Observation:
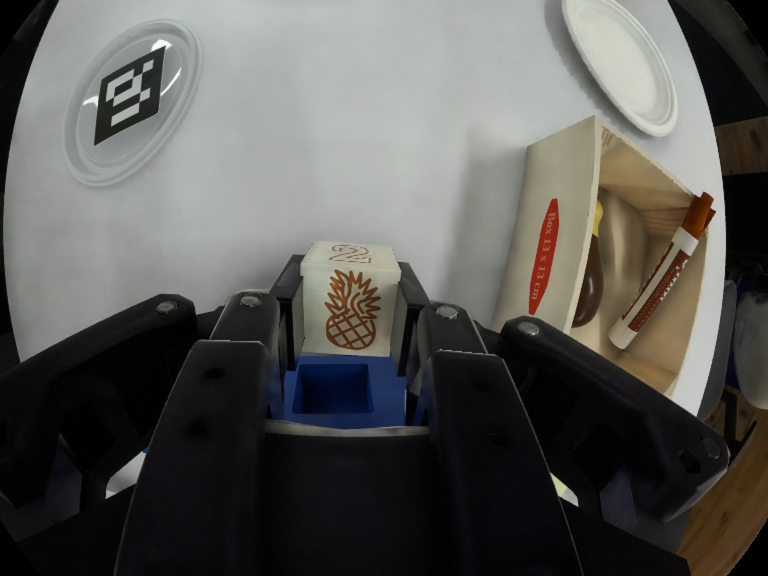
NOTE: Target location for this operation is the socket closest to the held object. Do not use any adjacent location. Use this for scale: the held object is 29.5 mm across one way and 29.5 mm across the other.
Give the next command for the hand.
Swing the held object's tail end 4 degrees left, pivoting on its leading end. Twist it 3 degrees counterclockwise, as seen from its tail end. Shift the held object 6 mm left. Then slide it straight in.

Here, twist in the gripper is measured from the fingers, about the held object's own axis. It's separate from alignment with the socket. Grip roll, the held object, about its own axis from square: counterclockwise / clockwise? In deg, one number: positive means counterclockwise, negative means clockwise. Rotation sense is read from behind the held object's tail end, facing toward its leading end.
-1
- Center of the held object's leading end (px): (346, 332)
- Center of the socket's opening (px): (332, 386)
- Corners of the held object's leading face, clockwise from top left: (311, 311), (383, 316), (390, 357), (299, 352)
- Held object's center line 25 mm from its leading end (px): (350, 266)
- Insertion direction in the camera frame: [-0.04, 0.92, 0.39]
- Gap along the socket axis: 25 mm
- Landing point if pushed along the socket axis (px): (347, 385)
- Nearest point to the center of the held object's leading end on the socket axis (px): (329, 333)
